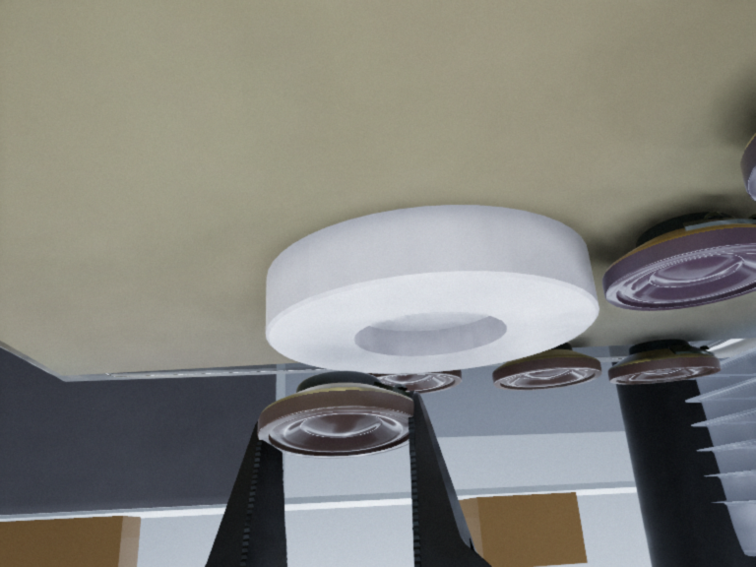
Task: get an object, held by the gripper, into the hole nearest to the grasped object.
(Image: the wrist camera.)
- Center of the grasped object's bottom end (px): (340, 386)
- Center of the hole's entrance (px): (430, 336)
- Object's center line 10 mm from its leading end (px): (341, 433)
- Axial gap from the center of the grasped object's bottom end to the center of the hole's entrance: 1.00 cm
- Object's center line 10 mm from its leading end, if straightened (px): (341, 435)
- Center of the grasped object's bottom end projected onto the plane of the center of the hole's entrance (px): (338, 339)
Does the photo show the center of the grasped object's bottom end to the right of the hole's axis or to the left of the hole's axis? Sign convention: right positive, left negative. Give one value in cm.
-1.96
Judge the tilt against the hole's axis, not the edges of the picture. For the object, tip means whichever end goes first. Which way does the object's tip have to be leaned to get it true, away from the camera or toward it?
Toward
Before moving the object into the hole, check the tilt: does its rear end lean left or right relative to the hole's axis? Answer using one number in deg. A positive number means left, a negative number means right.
-1
